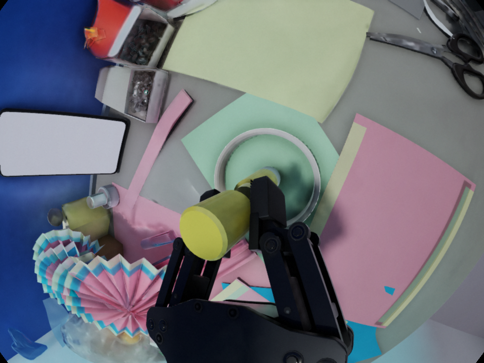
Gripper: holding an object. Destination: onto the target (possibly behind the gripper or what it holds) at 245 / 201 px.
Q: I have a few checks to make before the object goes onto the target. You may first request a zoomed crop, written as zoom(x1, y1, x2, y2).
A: zoom(180, 170, 300, 290)
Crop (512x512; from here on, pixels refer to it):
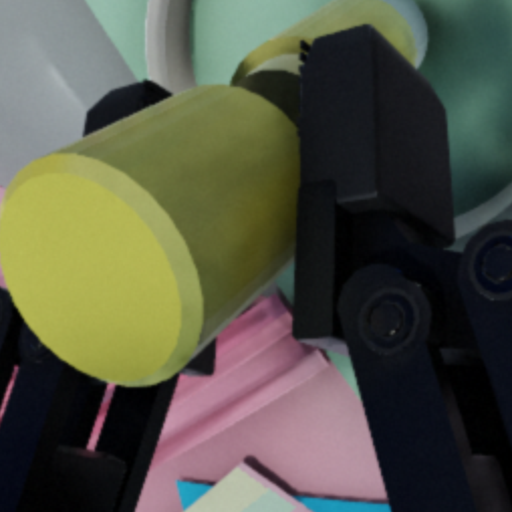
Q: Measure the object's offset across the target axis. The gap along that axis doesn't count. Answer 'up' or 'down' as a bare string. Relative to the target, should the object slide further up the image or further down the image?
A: down
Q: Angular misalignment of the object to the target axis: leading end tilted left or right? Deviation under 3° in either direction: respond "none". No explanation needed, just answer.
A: Right
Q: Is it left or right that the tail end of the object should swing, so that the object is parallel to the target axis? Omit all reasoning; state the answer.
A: Right
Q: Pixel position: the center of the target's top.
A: (277, 132)
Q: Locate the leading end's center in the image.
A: (228, 183)
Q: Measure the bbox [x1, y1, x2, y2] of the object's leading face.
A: [143, 84, 321, 275]
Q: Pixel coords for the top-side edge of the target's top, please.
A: (277, 68)
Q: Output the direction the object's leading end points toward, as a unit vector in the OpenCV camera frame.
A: [0.45, -0.20, 0.87]
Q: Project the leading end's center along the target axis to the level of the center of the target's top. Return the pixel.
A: (289, 122)
